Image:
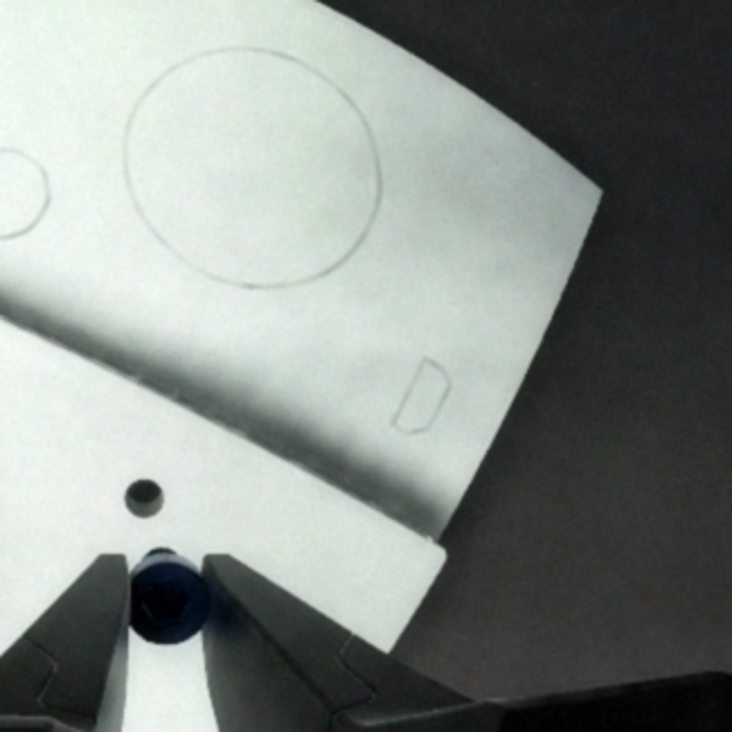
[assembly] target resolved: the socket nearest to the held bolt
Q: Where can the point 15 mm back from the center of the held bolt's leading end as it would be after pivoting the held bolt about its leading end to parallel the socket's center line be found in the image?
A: [163, 597]
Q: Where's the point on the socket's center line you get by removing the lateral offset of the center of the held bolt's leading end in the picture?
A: [146, 541]
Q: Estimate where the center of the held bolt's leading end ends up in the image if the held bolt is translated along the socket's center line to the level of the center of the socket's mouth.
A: [156, 520]
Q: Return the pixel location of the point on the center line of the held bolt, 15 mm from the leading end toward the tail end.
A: [164, 585]
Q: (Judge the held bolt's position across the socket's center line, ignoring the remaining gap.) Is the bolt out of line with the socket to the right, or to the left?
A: right
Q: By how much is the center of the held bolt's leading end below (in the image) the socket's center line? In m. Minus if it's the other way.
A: 0.0053
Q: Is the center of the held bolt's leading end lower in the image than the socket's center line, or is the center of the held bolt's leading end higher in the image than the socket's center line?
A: Lower
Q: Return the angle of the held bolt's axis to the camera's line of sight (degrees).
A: 11
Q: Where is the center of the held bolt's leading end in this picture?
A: [161, 568]
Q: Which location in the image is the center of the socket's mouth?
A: [144, 498]
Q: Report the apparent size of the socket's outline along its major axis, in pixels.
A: 39
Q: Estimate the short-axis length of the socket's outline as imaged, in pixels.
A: 38
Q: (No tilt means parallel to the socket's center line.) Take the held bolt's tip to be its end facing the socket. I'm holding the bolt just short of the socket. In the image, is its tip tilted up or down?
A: Down
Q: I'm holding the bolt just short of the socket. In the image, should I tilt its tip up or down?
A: Up
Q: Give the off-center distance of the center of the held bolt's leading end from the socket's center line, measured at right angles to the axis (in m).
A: 0.0060
